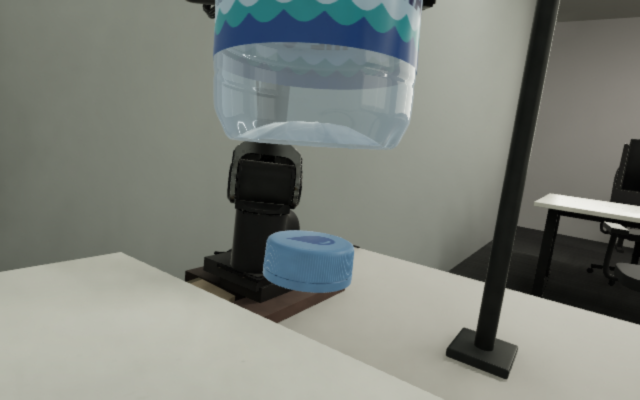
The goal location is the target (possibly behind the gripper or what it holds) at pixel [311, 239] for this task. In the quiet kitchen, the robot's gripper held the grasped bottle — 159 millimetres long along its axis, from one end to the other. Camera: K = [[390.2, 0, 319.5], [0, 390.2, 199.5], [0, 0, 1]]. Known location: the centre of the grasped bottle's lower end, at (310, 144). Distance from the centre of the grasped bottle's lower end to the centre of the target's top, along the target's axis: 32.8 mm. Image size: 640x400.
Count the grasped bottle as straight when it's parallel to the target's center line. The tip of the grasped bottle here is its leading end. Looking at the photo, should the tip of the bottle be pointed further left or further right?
It should be pointed further left.
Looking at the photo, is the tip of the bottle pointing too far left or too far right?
It's pointing too far right.
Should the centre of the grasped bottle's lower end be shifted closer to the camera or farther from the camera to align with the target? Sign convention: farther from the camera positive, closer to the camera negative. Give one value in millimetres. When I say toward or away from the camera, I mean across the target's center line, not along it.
2
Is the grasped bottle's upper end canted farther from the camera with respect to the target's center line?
yes
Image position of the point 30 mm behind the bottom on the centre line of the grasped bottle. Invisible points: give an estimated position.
(316, 52)
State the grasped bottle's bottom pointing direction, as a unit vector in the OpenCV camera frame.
[-0.07, 0.99, 0.11]
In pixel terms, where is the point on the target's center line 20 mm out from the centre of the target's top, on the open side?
(317, 183)
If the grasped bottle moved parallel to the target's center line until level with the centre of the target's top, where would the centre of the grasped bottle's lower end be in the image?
(300, 239)
